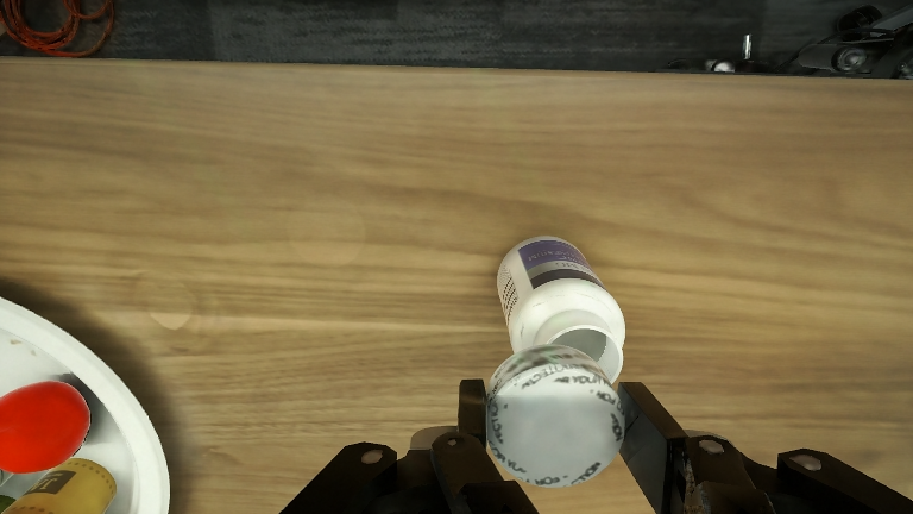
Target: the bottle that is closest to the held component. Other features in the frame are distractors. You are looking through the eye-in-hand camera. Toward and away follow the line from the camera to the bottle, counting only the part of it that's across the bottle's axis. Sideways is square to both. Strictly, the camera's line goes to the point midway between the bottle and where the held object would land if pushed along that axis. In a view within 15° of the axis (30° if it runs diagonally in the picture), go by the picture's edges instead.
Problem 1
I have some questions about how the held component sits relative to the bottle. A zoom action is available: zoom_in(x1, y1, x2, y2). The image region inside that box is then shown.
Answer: zoom_in(380, 214, 680, 514)
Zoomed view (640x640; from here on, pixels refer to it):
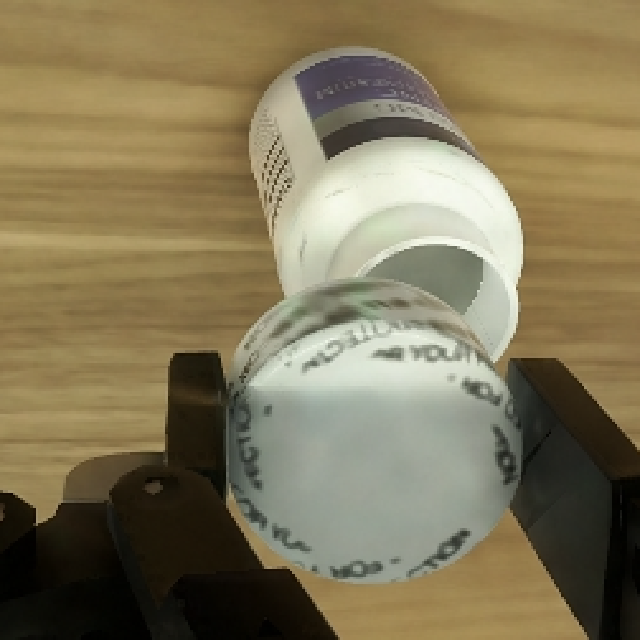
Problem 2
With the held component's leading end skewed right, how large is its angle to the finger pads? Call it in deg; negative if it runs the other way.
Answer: 0
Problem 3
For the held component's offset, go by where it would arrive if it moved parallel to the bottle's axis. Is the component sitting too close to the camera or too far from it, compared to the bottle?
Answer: Too close
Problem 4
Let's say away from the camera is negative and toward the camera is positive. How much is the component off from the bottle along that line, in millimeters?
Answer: +10 mm
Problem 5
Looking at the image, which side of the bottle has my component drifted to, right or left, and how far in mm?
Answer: Left, 15 mm
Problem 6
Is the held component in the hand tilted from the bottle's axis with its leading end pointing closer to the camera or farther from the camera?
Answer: farther
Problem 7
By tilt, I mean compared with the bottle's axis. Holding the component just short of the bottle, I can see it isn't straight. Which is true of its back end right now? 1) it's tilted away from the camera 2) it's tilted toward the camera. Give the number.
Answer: 2
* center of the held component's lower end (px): (356, 395)
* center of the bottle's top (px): (428, 317)
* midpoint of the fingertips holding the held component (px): (355, 409)
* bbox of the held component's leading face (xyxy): [224, 273, 489, 510]
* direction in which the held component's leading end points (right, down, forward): [0.01, -0.25, 0.97]
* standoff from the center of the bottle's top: 28 mm
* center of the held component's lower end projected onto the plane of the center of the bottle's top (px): (326, 298)
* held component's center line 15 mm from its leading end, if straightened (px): (377, 461)
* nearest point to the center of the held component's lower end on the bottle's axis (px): (474, 417)
